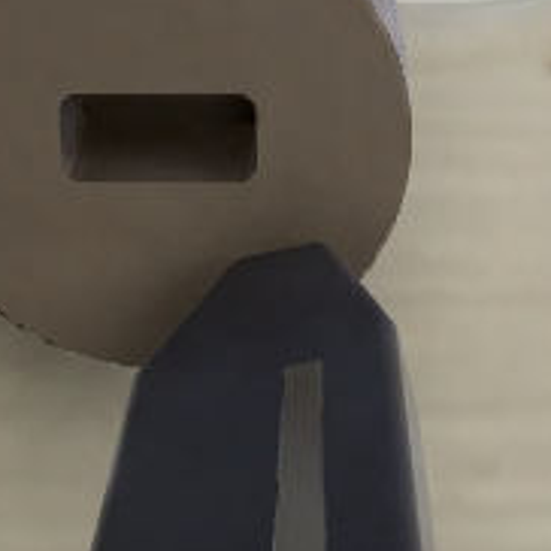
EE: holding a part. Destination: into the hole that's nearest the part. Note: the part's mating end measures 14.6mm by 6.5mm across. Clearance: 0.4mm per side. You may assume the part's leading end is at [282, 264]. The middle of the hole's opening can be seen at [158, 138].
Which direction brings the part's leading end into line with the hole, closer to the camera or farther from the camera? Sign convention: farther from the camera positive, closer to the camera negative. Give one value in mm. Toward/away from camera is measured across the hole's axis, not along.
-7.2
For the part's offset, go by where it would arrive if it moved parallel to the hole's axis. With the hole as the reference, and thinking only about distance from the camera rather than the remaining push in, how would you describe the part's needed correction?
Closer to the camera
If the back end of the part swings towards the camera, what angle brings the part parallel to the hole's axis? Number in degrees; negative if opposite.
1.0
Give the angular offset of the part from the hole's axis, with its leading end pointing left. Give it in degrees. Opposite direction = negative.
0.5
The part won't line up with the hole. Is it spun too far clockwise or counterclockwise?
It's spun 12.8° too far counterclockwise.
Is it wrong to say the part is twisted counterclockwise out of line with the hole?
No
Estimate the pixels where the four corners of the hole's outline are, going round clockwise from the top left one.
[57, 93], [255, 94], [257, 182], [62, 182]
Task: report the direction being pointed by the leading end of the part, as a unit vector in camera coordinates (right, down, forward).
[-0.09, -0.40, 0.91]
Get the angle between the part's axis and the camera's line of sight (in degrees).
20.6
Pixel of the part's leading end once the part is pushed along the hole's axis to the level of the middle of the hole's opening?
[284, 245]
